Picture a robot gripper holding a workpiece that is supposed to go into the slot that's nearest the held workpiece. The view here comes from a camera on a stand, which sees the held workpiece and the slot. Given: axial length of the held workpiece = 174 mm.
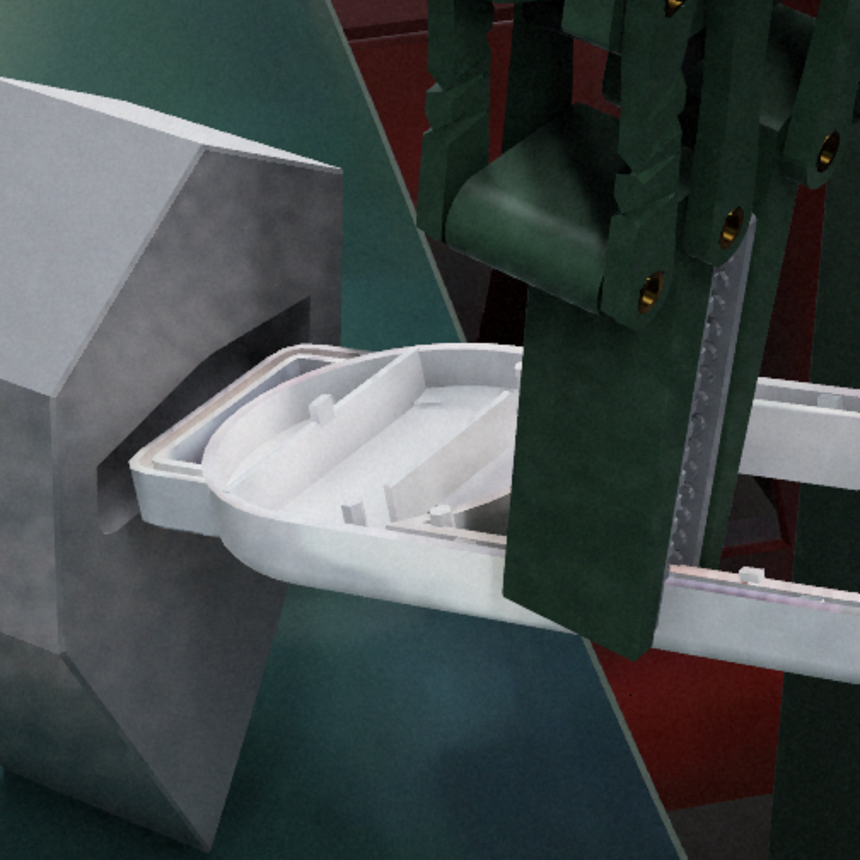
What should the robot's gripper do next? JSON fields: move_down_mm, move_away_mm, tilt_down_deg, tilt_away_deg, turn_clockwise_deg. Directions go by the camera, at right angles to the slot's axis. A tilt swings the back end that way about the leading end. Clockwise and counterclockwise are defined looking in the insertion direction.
{"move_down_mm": -3.5, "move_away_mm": 6.4, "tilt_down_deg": 9, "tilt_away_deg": 11, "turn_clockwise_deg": 0}
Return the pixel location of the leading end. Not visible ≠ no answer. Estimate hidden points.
[210, 431]
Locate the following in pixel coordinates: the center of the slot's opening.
[207, 407]
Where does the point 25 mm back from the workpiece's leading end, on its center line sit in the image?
[330, 449]
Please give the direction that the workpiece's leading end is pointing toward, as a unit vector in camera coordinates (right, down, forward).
[-0.77, -0.12, 0.62]
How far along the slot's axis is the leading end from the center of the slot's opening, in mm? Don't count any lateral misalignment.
5.6 mm
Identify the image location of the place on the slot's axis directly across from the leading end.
[234, 417]
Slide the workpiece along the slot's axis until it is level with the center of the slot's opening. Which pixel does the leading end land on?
[183, 421]
